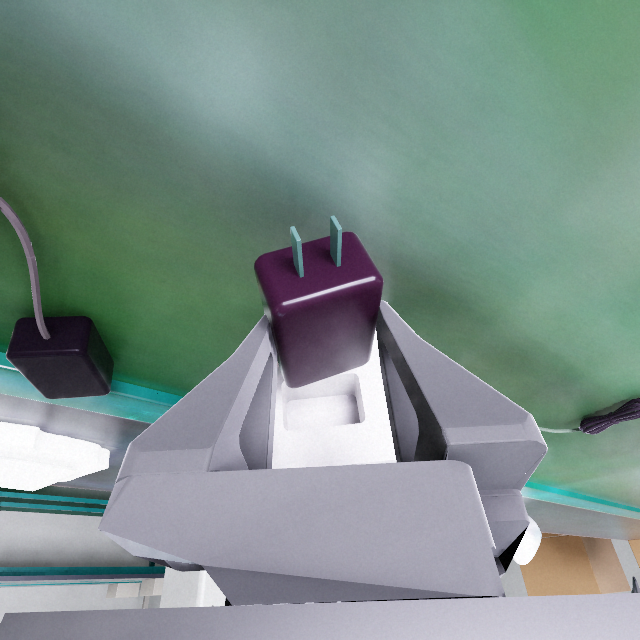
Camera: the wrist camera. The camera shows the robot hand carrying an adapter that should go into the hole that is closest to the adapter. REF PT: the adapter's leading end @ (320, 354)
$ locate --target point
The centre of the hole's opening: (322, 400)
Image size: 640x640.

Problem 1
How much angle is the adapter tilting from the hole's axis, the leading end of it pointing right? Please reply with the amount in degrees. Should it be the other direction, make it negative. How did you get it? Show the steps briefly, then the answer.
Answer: Leading end at (320, 354)
50 mm back along its center line: (318, 284)
If it were straight, that would be at (316, 284)
The difference has a component of 1.3 px right
At about 2.88 px/mm, that's 1.3 / 2.88 = 0.5 mm
Its rear end leans asin(0.5 / 50) = 1° that way, so its leading end points left
So: -1
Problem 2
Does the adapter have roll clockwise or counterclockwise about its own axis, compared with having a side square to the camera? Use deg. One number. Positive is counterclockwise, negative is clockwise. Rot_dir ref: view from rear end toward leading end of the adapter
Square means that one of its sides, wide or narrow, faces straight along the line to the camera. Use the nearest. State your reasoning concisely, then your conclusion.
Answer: Across its leading end, its midline runs from (282, 367) to (356, 342)
Square to the camera, that would run from (281, 356) to (360, 353)
So it's rolled about 18° counterclockwise
So: +18
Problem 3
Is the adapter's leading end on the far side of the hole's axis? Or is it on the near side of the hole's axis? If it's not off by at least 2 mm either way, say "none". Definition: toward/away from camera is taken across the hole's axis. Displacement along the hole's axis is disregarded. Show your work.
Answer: Leading end at (320, 354), hole at (322, 400)
Gap along the axis ≈ 27.4 mm
Pushed straight in, it lands at (322, 381)
Its miss has a component of 19.4 px to the far side
Scale that way ≈ 1.84 px/mm
Offset = 19.4 / 1.84 = 10.5 mm
So: far side
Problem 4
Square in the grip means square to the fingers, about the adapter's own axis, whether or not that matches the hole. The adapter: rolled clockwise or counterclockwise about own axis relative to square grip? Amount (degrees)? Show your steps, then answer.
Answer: Across its leading end, its midline runs from (282, 367) to (356, 342)
Square in the fingers, that would run from (281, 356) to (360, 353)
So it's rolled about 18° counterclockwise
So: 18° counterclockwise
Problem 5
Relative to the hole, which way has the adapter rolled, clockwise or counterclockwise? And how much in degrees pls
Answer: 14° counterclockwise
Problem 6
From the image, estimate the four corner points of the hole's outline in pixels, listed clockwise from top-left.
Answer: (281, 380), (358, 372), (366, 422), (283, 431)
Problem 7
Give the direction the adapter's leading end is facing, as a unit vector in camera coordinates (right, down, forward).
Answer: [0.02, 0.56, 0.83]
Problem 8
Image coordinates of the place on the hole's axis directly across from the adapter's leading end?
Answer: (320, 375)
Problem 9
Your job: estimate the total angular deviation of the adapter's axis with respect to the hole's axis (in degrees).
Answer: 1
